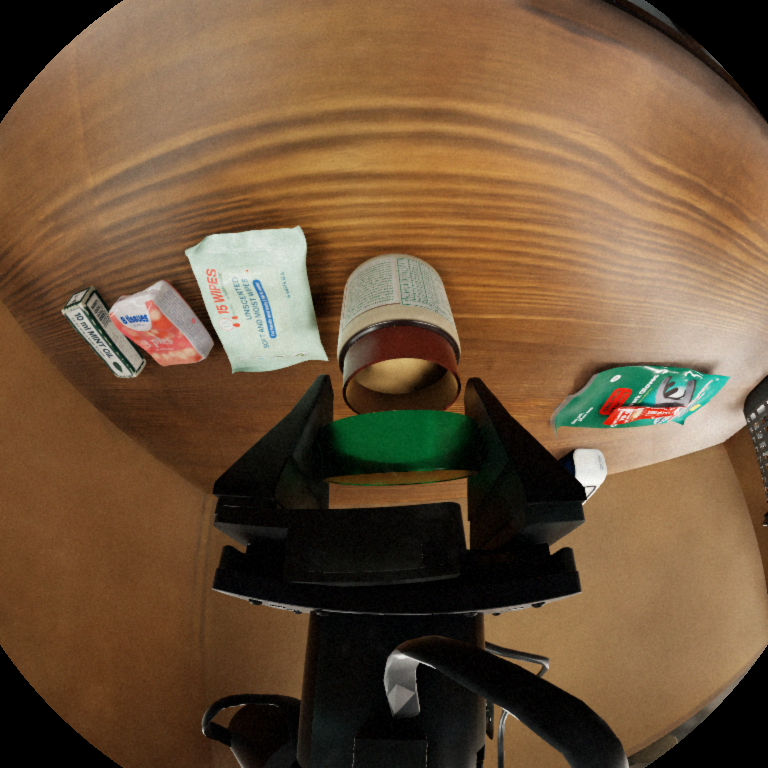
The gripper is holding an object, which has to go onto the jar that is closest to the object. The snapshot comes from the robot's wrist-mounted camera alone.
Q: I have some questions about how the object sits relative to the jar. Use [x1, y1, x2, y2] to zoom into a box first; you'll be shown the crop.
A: [230, 260, 510, 540]
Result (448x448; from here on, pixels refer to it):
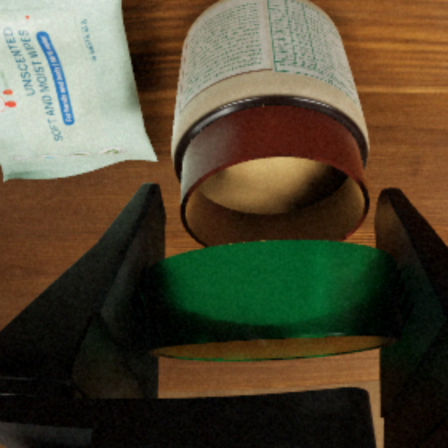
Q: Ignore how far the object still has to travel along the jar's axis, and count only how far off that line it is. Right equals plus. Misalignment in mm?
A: -2.5 mm
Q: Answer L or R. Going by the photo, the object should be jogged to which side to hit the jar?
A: R
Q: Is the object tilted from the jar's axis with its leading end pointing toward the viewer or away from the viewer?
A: toward
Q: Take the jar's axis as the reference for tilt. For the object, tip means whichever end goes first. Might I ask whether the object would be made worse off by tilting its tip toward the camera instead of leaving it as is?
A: Yes
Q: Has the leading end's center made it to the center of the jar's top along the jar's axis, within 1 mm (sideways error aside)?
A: no
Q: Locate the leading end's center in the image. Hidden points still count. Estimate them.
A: (271, 276)
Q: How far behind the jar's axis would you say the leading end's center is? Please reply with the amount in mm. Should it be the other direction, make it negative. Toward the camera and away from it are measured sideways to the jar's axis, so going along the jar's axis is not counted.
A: -8.6
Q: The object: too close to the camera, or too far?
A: Too close
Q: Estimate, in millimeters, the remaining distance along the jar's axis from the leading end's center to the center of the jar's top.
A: 25.3 mm
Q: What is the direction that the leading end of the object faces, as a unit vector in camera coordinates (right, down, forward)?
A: [-0.03, -0.93, 0.38]
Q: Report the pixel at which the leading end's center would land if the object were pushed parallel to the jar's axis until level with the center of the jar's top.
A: (266, 200)
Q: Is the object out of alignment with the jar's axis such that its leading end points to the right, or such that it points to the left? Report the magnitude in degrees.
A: right, 1°
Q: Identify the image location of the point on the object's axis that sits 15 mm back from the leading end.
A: (273, 331)
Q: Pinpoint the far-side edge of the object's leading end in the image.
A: (274, 299)
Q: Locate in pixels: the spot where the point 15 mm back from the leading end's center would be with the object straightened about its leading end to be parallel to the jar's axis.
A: (274, 328)
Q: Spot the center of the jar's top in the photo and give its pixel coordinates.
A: (275, 215)
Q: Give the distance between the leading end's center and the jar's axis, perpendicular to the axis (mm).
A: 9.0 mm
